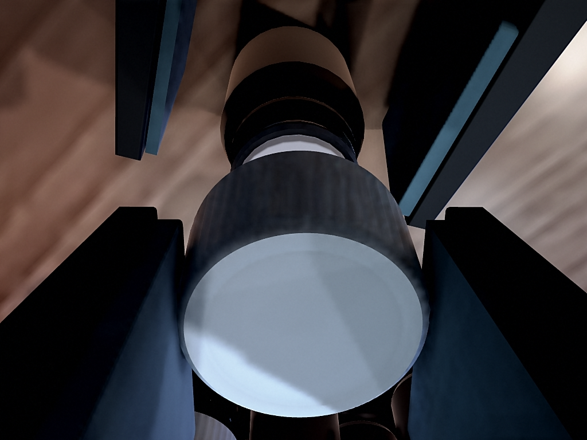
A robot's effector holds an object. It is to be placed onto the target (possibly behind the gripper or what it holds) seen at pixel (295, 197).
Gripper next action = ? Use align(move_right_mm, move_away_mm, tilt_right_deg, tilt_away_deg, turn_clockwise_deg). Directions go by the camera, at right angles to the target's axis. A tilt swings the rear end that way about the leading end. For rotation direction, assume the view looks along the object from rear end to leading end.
align(0.0, -1.6, 0, 1, 0)

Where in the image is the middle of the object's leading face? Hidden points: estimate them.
x=298, y=249

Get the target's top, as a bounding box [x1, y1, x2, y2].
[235, 141, 356, 247]

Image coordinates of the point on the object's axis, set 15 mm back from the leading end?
x=303, y=328

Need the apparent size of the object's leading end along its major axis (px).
217 px

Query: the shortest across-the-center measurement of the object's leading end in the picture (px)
182 px

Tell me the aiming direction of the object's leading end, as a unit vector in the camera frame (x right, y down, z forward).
[-0.02, -0.50, 0.86]

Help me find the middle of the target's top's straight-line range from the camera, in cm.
8.3 cm

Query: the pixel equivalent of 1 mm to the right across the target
7.2

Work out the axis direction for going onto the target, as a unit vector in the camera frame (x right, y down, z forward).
[-0.02, -0.52, 0.85]

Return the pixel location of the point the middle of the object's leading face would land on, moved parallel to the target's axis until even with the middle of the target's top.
x=296, y=207

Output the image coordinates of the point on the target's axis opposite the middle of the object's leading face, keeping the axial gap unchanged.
x=297, y=238
